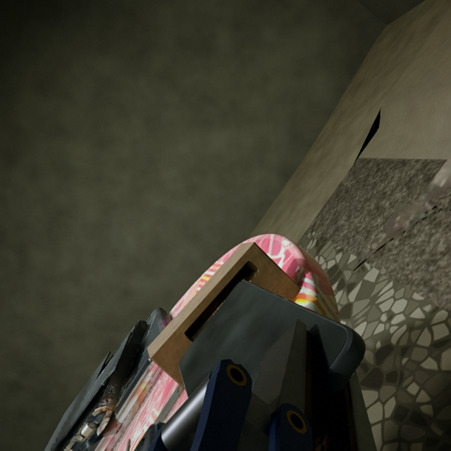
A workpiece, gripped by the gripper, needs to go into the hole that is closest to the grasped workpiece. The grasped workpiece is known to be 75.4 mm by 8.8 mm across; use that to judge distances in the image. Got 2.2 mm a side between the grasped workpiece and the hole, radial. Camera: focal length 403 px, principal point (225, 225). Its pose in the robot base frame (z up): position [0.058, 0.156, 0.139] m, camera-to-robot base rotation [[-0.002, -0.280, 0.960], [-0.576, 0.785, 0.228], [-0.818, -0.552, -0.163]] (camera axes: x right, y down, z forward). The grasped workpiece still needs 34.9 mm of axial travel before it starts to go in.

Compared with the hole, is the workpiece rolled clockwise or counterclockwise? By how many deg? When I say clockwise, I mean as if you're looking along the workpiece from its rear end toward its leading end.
Counterclockwise, 5 degrees
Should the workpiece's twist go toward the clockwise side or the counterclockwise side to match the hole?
clockwise
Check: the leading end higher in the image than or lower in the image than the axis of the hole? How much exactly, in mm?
Lower, 11.4 mm
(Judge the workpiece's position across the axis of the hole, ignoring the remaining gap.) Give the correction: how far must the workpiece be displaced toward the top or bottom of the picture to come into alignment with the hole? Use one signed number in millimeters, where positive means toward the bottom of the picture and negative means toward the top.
-11.4 mm
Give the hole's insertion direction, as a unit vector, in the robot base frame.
[0.90, 0.43, 0.00]
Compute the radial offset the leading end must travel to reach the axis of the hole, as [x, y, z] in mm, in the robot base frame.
[7.6, -16.0, -6.6]
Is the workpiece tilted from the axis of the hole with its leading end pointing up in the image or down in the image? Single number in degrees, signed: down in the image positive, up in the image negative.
-4
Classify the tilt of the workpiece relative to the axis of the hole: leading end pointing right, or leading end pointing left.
Right
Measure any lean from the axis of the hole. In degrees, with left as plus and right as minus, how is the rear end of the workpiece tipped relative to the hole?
+2°
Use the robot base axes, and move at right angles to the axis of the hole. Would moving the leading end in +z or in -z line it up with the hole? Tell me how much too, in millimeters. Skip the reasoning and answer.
-z, 6.6 mm
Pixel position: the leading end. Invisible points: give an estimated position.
(213, 322)
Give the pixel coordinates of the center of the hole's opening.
(222, 301)
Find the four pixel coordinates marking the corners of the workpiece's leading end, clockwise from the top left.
(238, 282), (246, 289), (188, 365), (179, 358)
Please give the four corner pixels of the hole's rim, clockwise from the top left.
(249, 259), (260, 270), (195, 345), (183, 333)
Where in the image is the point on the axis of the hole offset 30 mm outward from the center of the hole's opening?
(232, 305)
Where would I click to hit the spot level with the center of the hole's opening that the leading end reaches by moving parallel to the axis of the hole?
(204, 316)
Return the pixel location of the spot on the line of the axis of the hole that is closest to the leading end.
(234, 306)
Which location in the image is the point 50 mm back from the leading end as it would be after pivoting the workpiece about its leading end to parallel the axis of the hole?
(232, 335)
